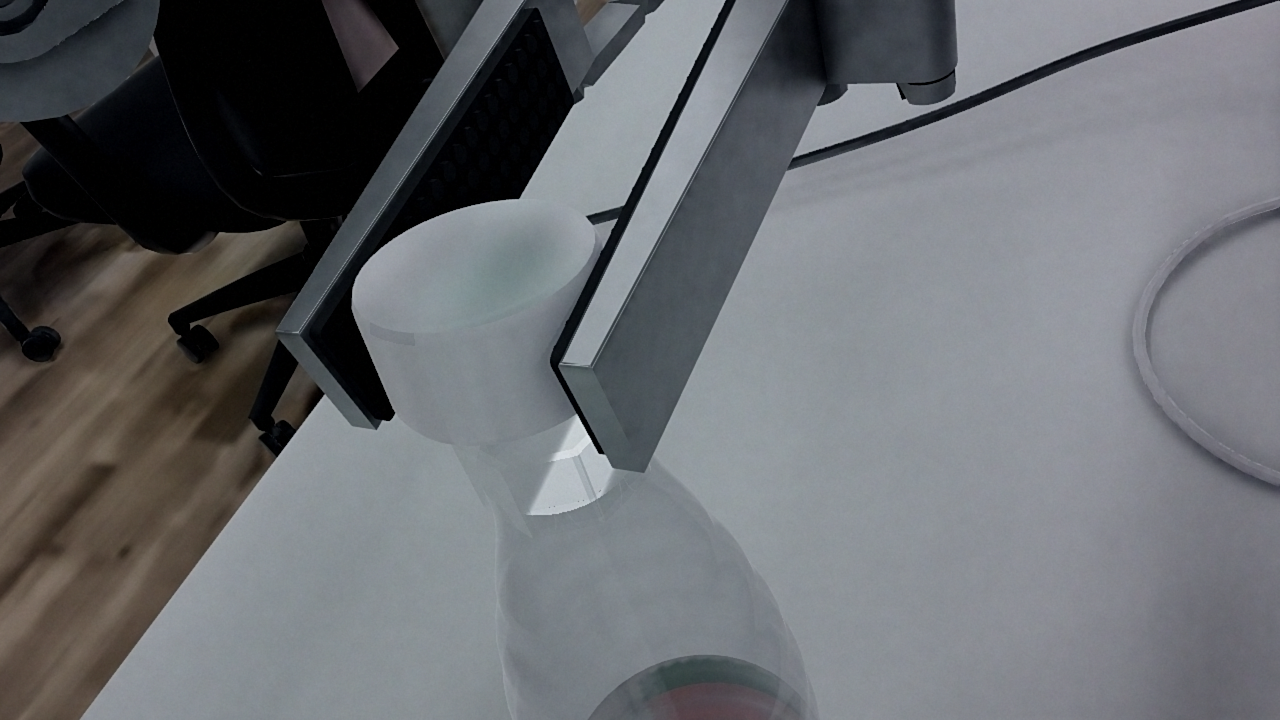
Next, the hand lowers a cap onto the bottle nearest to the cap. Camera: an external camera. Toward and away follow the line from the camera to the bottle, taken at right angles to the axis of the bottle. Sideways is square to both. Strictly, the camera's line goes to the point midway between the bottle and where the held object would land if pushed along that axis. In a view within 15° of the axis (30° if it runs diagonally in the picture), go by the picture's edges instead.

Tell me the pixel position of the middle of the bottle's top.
x=538, y=395
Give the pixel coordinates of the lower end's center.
x=510, y=372
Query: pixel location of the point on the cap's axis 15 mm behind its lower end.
x=480, y=282
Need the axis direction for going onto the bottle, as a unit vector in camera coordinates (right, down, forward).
[0.23, 0.70, 0.67]
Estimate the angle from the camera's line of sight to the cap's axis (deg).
56 degrees
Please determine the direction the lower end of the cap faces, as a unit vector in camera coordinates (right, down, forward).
[0.19, 0.79, 0.58]
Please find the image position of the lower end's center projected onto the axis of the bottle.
x=525, y=364
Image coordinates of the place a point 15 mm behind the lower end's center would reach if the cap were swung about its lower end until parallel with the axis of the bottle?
x=474, y=291
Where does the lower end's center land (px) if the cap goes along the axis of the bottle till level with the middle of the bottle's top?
x=524, y=403
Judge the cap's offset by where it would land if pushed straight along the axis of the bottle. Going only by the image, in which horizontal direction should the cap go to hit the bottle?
Rightward
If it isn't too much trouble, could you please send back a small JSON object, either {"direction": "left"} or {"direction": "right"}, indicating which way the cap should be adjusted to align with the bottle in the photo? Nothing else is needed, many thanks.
{"direction": "right"}
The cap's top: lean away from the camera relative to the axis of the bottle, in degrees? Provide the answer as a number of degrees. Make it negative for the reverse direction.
6
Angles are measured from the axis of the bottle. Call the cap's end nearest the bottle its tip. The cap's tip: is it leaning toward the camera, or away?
toward
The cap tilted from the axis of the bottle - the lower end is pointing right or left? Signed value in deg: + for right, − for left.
-5
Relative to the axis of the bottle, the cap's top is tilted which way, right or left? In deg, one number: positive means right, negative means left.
5
